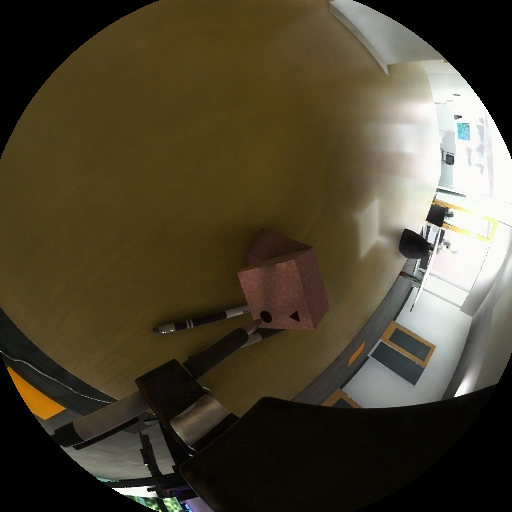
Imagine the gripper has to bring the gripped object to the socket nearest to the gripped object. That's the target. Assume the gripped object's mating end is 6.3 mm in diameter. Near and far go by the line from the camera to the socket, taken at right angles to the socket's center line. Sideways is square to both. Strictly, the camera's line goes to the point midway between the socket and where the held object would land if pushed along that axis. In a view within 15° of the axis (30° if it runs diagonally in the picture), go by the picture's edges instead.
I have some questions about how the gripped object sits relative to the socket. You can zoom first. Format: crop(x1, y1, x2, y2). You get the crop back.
crop(210, 270, 310, 370)
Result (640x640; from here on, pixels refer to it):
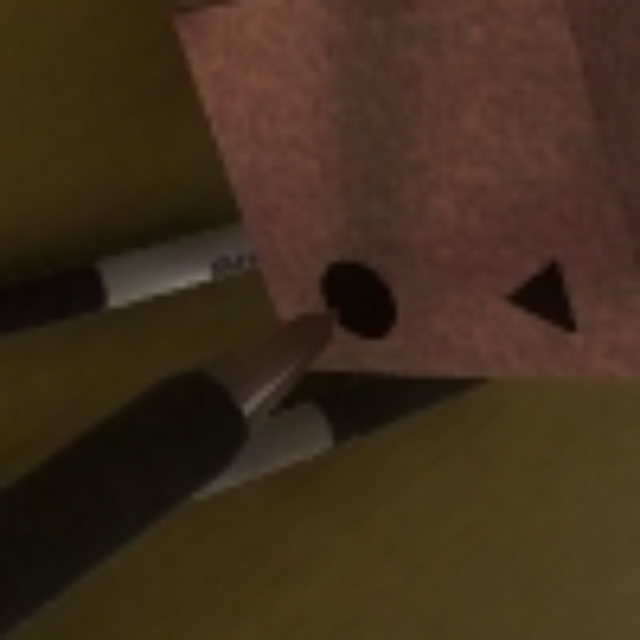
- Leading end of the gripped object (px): (336, 312)
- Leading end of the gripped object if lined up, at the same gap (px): (330, 322)
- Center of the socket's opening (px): (358, 300)
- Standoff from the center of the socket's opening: 5 mm

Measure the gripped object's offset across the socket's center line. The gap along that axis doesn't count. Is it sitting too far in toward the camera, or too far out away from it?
Too far in toward the camera

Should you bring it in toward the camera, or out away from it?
Out away from it
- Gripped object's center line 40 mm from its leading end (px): (29, 546)

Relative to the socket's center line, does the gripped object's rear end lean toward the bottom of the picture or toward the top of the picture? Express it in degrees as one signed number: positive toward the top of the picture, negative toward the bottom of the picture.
-0.3

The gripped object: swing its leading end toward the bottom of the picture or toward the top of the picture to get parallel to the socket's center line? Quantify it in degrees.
Down, 0.3 deg

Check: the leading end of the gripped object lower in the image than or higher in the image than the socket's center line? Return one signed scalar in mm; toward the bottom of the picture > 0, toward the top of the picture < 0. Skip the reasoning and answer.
0
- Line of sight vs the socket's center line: 47.9 deg
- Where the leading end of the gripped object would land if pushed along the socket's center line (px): (364, 289)
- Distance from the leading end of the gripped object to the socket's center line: 2 mm
